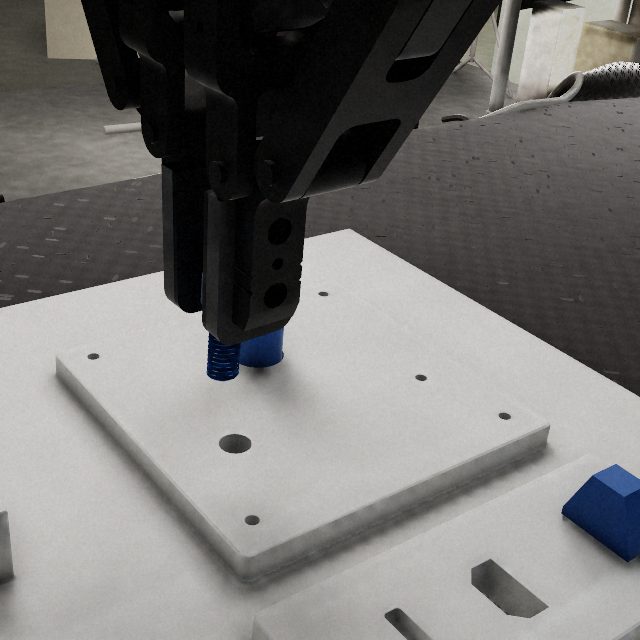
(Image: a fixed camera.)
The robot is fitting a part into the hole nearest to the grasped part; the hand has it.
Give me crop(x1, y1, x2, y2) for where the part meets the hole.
crop(100, 320, 340, 560)
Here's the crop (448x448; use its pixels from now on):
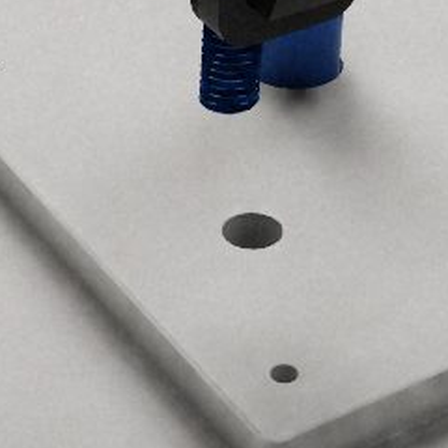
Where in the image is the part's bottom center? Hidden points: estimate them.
(228, 100)
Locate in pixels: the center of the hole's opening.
(252, 230)
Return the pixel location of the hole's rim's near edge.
(251, 248)
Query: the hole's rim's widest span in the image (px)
60 px
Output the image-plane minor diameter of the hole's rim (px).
35 px
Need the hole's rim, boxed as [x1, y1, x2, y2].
[222, 212, 282, 248]
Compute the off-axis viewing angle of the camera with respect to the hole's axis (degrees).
54°
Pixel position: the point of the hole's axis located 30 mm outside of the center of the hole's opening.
(260, 56)
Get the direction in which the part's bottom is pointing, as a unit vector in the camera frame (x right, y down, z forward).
[-0.10, 0.88, 0.47]
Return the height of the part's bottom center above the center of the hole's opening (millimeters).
27.2 mm
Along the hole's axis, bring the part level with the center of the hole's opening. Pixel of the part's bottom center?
(222, 260)
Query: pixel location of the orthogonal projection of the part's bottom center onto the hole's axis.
(259, 72)
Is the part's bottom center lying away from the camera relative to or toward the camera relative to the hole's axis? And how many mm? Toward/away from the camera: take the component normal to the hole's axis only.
toward, 7.6 mm
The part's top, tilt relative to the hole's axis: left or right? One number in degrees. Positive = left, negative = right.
-1
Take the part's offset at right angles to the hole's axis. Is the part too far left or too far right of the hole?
left
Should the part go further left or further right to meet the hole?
right
